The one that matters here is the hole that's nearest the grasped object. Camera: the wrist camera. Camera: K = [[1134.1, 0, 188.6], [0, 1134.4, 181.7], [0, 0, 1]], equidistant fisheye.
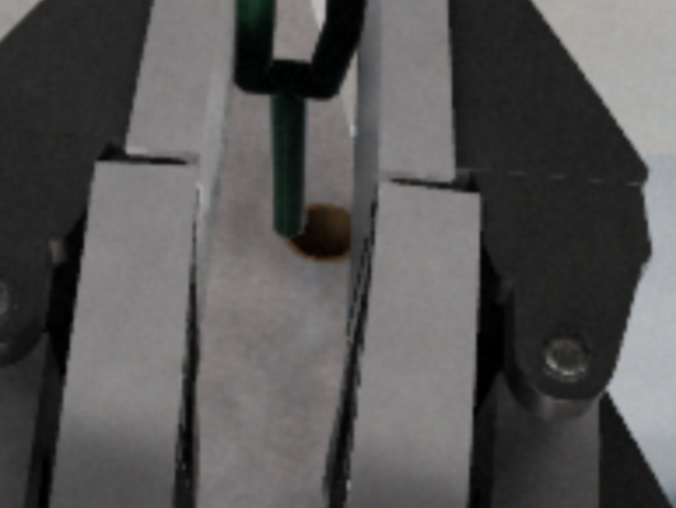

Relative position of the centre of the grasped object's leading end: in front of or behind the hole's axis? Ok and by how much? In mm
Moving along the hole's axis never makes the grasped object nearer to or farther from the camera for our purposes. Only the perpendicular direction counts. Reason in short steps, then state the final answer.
Leading end at [288, 228], hole at [322, 232]
Gap along the axis ≈ 4.2 mm
Pushed straight in, it lands at [286, 245]
Its miss has a component of 16.4 px toward the viewer
Scale that way ≈ 5.81 px/mm
Offset = 16.4 / 5.81 = 2.8 mm
So: 2.8 mm in front
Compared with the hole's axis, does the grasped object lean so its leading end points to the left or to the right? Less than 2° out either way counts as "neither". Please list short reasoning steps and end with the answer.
Leading end at [288, 228]
30 mm back along its center line: [298, 81]
If it were straight, that would be at [301, 82]
The difference has a component of 2.7 px to the left
At about 8.51 px/mm, that's 2.7 / 8.51 = 0.3 mm
Its tail end leans asin(0.3 / 30) = 1° that way, so its leading end points to the right
So: neither
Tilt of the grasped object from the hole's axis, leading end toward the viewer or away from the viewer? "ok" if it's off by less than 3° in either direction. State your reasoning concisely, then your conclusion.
If it were straight, the grasped object would be seen about 35° from end-on
It's seen about 35° from end-on
Its tail end leans 35 - 35 = 0°
So: ok
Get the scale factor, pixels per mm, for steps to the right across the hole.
7.0
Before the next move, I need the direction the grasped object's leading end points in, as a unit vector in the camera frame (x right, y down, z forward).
[0.03, 0.61, 0.80]
